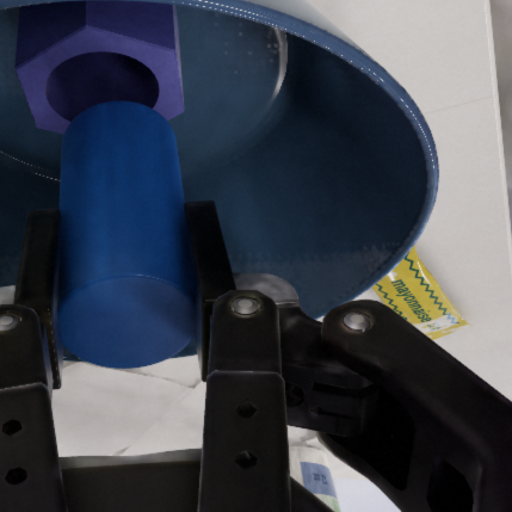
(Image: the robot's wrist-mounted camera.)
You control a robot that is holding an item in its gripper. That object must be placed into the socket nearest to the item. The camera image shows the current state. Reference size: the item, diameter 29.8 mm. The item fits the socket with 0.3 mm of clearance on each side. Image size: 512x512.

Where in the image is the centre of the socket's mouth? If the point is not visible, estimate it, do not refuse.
(102, 92)
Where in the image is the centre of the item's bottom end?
(119, 147)
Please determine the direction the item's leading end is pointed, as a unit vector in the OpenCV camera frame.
[-0.06, -0.64, 0.77]
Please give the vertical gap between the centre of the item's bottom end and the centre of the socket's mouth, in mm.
16.1 mm
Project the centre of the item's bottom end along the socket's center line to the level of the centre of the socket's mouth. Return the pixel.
(118, 100)
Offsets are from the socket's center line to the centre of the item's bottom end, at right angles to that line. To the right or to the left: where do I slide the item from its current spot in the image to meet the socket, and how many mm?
To the left, 4.3 mm
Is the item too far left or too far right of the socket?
right
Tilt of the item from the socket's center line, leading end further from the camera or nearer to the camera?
Further
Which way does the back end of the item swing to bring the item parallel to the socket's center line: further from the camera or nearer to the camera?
Further
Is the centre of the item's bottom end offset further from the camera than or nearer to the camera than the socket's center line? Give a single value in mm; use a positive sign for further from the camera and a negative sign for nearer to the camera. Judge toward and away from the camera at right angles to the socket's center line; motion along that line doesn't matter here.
+3.4
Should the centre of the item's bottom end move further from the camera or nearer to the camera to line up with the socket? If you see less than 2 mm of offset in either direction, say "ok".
Nearer
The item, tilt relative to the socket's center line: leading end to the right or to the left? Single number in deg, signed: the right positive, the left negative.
-1.1
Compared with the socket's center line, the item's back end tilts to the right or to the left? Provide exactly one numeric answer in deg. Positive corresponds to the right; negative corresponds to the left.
+1.1
